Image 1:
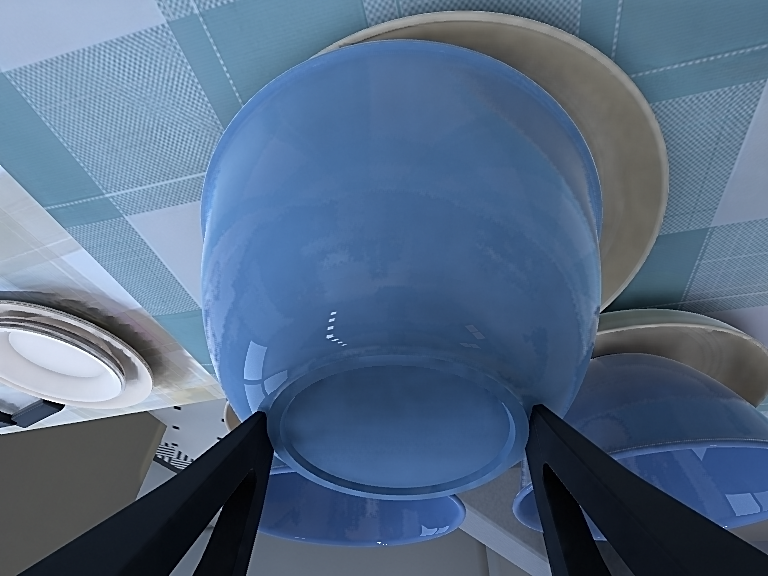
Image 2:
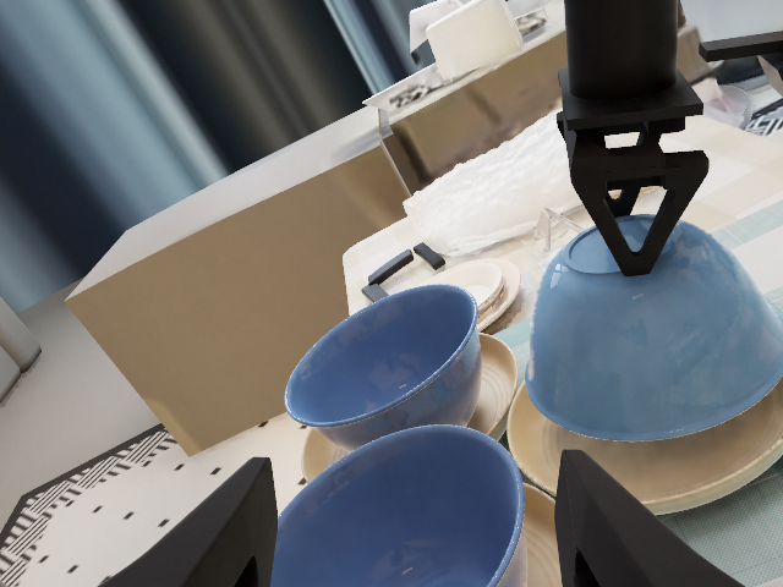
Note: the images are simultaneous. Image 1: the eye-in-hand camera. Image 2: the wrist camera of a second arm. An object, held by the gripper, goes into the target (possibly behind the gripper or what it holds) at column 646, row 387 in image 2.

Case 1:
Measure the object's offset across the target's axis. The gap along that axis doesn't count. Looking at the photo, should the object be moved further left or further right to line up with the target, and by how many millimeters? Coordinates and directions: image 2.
Further left, 10.3 mm
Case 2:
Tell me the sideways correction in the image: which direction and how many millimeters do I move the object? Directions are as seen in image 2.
Left, 10.3 mm
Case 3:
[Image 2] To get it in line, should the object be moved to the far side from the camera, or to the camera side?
To the camera side, 17.5 mm.
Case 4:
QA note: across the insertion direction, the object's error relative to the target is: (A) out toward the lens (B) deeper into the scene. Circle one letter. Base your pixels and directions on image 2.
B
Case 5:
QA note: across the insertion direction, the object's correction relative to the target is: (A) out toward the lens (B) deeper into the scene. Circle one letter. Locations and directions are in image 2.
A
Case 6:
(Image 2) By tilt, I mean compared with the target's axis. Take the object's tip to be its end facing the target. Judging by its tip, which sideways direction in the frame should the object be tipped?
Right
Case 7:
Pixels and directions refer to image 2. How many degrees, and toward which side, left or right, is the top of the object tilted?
6 degrees, right
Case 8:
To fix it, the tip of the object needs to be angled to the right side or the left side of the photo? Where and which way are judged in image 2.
It needs to be angled to the right side.
